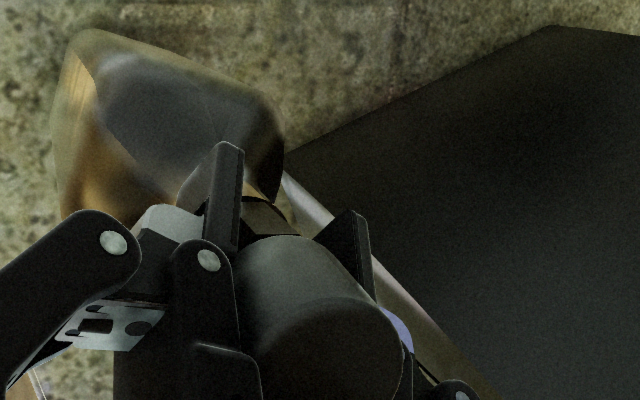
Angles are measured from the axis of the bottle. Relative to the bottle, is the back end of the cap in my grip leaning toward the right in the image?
No
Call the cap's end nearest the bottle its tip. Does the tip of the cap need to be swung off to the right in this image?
No.
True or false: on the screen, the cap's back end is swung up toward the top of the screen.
False
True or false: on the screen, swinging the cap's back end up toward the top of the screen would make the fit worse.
False
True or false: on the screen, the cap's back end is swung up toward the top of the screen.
False
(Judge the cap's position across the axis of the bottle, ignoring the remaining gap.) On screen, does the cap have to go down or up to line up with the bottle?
Up
